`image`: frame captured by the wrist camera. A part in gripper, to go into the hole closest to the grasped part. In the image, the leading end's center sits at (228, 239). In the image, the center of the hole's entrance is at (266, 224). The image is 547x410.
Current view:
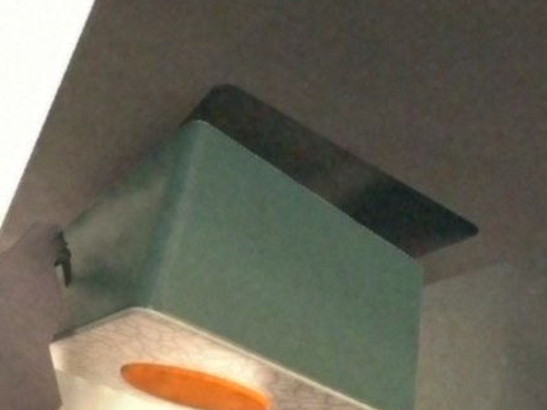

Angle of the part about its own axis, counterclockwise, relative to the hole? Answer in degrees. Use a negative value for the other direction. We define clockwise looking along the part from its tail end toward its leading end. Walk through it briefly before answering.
Across its leading end, its midline runs from (114, 176) to (320, 291)
Matched to the hole, that would run from (108, 183) to (330, 288)
So it's rolled about 6° clockwise
Final answer: -6

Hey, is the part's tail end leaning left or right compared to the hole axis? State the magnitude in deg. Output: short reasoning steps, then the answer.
Leading end at (228, 239)
20 mm back along its center line: (196, 378)
If it were straight, that would be at (197, 378)
The difference has a component of 0.7 px left
At about 8.05 px/mm, that's 0.7 / 8.05 = 0.1 mm
Its tail end leans asin(0.1 / 20) = 0° that way
Final answer: 0°

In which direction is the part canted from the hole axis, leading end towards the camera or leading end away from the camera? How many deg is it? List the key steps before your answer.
Leading end at (228, 239)
20 mm back along its center line: (196, 378)
If it were straight, that would be at (197, 378)
The difference has a component of 0.1 px away from the camera
At about 1.92 px/mm, that's 0.1 / 1.92 = 0.1 mm
Its tail end leans asin(0.1 / 20) = 0° that way
Final answer: 0°

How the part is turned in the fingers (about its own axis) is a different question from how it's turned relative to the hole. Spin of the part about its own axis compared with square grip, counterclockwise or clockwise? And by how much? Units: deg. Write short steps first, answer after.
Across its leading end, its midline runs from (114, 176) to (320, 291)
Square in the fingers, that would run from (118, 174) to (316, 292)
So it's rolled about 3° counterclockwise
Final answer: counterclockwise, 3°

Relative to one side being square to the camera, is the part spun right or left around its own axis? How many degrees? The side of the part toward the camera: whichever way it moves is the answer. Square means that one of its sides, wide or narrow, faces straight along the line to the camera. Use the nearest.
right, 32°

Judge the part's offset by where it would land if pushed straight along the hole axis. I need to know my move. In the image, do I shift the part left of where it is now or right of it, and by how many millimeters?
Right of it, 4.8 mm

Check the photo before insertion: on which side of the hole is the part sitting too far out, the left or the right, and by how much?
The left, 4.8 mm

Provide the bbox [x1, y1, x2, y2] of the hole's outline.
[100, 77, 487, 303]

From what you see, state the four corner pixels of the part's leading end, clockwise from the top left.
(63, 222), (196, 104), (431, 261), (245, 311)

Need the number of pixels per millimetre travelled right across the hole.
7.2

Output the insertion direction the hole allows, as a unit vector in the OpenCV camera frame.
[0.24, -0.89, 0.38]

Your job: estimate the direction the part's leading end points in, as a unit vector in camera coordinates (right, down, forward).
[0.24, -0.89, 0.38]

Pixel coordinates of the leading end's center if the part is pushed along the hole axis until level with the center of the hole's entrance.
(233, 217)

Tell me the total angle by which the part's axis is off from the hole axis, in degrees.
0°
